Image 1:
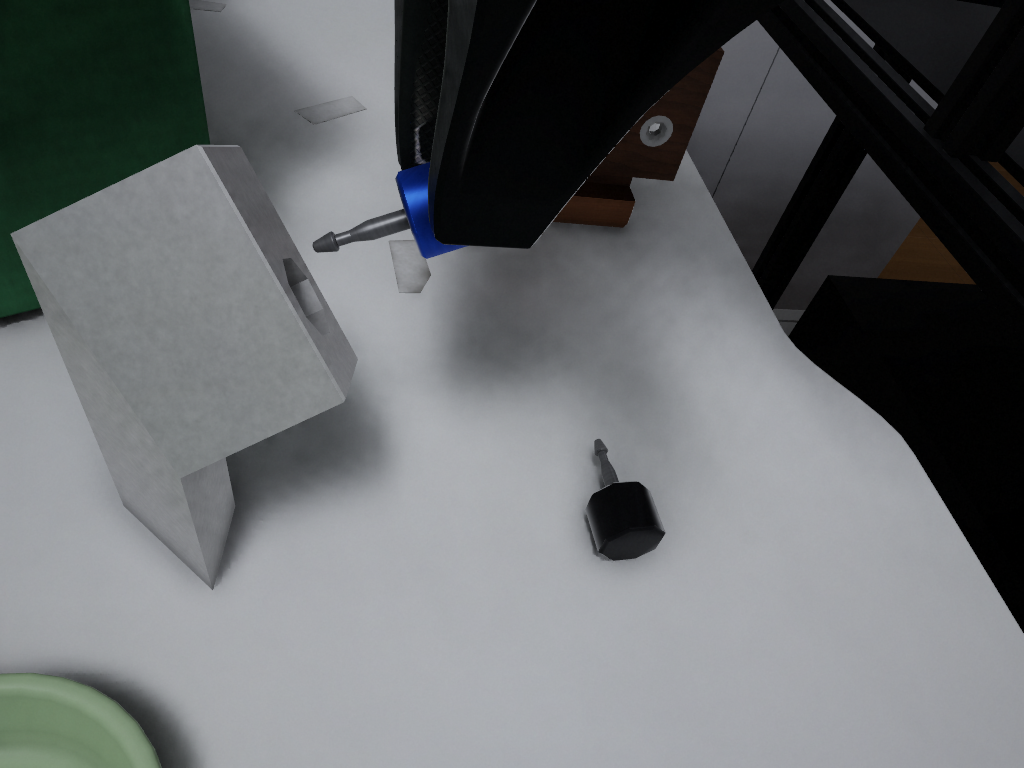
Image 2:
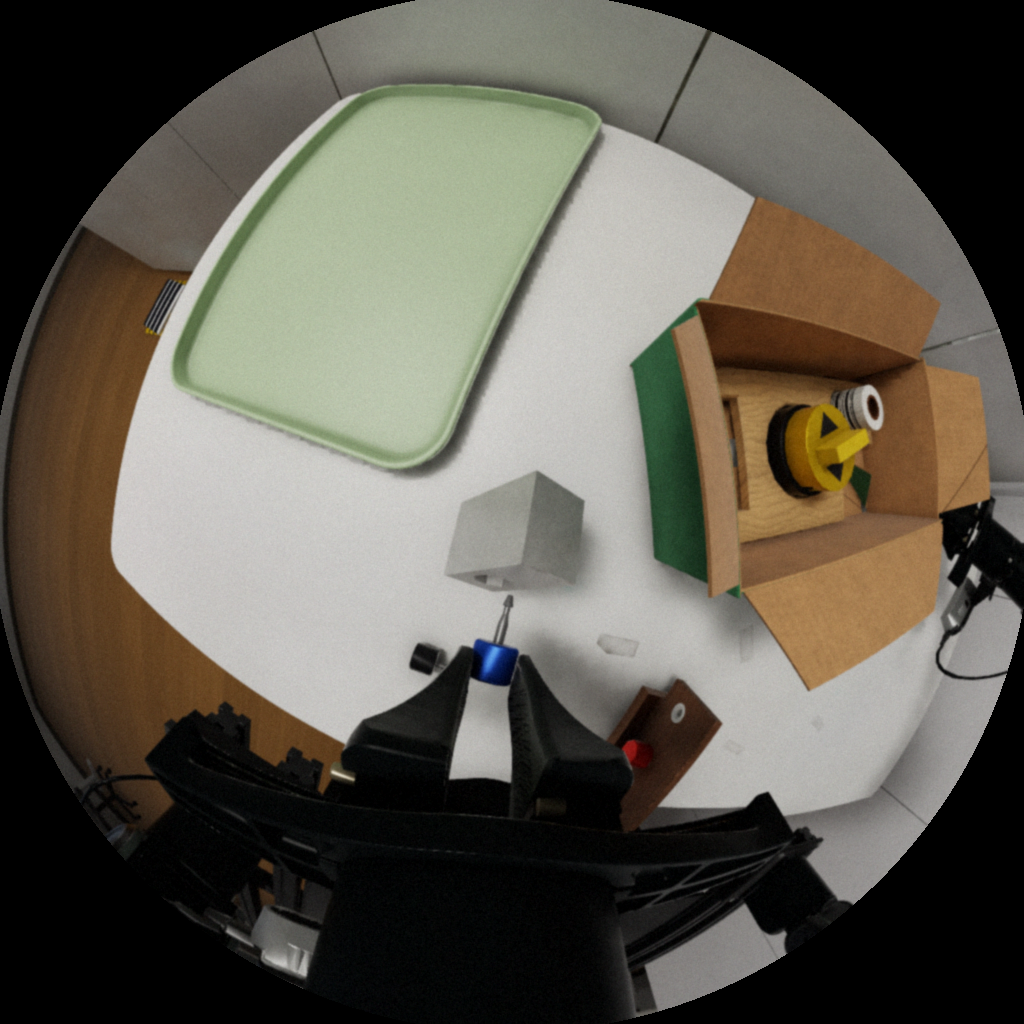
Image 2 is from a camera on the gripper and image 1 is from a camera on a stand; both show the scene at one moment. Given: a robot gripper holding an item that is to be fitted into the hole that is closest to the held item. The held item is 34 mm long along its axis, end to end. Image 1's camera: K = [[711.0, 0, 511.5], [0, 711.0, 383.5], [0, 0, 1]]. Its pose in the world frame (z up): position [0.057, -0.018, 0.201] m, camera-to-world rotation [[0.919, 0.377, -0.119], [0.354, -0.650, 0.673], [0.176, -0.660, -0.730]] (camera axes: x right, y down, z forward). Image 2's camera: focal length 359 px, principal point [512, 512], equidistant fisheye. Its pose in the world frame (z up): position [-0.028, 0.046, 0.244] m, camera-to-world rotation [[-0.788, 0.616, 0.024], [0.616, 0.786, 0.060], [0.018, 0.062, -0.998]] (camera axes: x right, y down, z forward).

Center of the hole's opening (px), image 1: [306, 296]
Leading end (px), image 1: [313, 247]
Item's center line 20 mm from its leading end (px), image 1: [411, 217]
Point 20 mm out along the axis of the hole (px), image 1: [399, 253]
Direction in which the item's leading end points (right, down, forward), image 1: [-0.95, 0.30, -0.02]
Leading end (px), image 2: [510, 595]
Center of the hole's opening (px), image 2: [494, 581]
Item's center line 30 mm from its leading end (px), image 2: [490, 669]
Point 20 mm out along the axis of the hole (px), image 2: [484, 629]
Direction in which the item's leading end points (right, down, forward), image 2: [0.25, -0.92, 0.30]
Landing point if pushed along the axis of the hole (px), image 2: [513, 582]
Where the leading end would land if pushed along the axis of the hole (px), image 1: [290, 258]

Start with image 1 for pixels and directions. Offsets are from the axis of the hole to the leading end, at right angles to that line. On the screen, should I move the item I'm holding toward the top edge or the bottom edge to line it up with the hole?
bottom

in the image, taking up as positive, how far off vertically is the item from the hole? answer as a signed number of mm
+7.8 mm

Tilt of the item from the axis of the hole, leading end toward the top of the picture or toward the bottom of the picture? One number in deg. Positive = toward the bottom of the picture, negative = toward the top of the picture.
-8

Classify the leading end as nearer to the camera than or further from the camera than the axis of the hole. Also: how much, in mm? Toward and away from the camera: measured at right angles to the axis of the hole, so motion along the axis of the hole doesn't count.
Further, 3.0 mm

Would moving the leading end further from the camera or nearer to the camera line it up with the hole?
Nearer
